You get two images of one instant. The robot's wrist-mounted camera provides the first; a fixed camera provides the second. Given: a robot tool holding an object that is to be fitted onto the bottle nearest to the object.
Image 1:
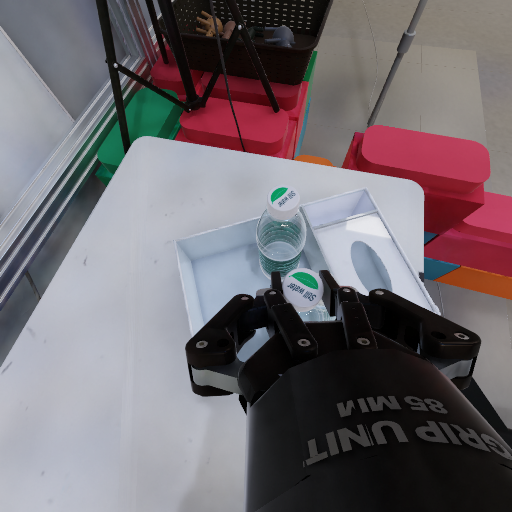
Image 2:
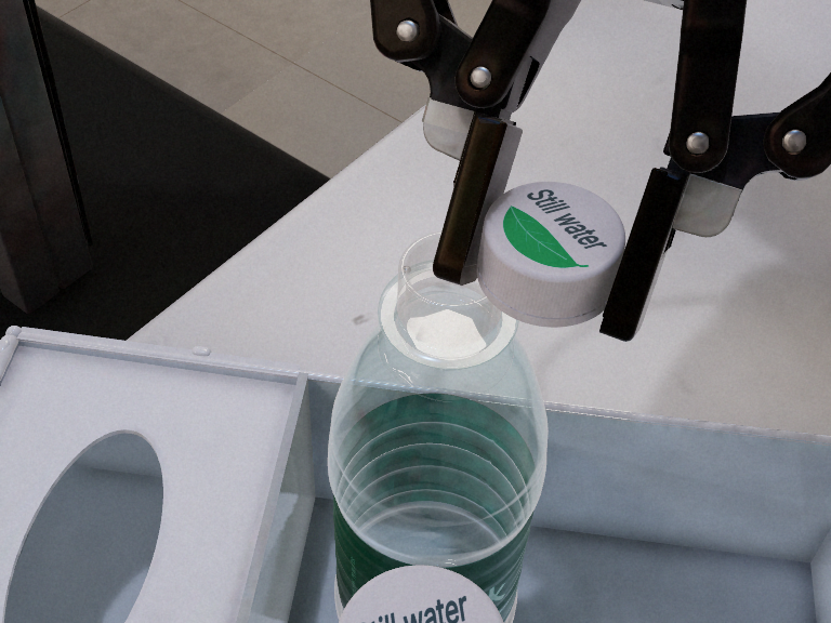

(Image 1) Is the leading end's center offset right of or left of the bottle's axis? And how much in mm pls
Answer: Left, 21.5 mm
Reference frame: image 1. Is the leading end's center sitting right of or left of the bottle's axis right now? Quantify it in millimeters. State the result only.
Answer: Left, 21.5 mm
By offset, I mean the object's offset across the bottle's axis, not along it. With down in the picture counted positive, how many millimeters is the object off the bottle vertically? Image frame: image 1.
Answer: 5.3 mm
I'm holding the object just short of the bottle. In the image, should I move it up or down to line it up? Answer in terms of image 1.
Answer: up
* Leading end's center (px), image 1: x=300, y=291
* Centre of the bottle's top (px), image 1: x=325, y=286
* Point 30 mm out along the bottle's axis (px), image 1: x=334, y=274
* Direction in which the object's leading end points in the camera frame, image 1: [0.03, 0.38, 0.92]
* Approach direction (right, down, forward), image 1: [0.04, 0.39, 0.92]
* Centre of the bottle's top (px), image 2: x=452, y=267
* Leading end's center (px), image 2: x=547, y=274
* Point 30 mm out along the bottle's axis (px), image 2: x=459, y=173
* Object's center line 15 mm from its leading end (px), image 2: x=554, y=228
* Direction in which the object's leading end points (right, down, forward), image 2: [-0.03, 0.66, 0.75]
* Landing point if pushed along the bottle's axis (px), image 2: x=545, y=282
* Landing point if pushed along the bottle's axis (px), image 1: x=300, y=292
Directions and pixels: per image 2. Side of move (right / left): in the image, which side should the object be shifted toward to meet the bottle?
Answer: Left
